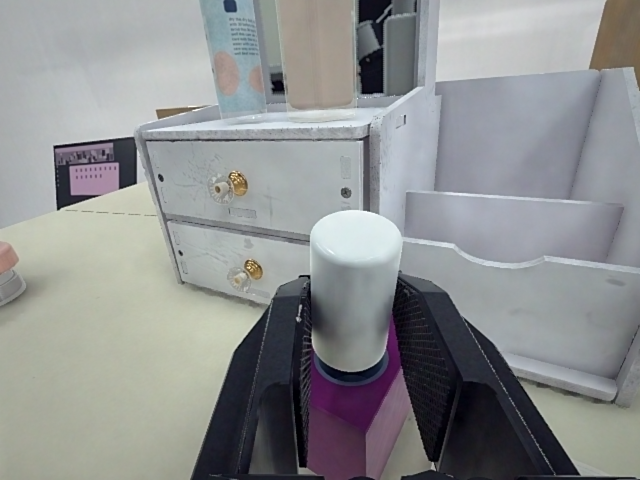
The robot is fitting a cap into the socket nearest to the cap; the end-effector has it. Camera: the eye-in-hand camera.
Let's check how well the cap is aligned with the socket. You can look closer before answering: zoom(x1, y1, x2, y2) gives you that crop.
zoom(160, 90, 550, 480)
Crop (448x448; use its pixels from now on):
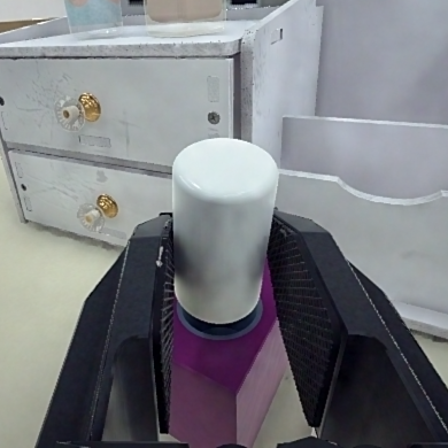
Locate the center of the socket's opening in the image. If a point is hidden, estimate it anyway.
(219, 304)
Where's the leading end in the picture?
(216, 285)
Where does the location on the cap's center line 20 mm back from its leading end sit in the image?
(220, 235)
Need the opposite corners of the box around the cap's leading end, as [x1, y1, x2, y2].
[174, 253, 259, 324]
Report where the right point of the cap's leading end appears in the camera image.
(259, 286)
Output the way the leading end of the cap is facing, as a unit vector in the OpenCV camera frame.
[0.01, 0.81, 0.59]
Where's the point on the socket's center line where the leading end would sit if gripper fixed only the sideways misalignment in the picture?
(217, 258)
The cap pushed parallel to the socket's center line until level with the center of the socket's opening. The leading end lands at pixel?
(218, 333)
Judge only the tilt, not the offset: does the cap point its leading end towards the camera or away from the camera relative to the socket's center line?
Away
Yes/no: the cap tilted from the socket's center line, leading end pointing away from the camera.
Yes
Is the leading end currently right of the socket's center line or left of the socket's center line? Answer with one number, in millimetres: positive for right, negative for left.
0
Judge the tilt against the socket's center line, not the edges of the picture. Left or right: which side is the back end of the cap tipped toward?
Right
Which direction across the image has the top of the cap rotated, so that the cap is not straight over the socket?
Right
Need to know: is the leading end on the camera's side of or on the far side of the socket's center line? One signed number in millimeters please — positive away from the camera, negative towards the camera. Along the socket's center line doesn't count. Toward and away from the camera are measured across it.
-12
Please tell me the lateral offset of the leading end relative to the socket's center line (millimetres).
12
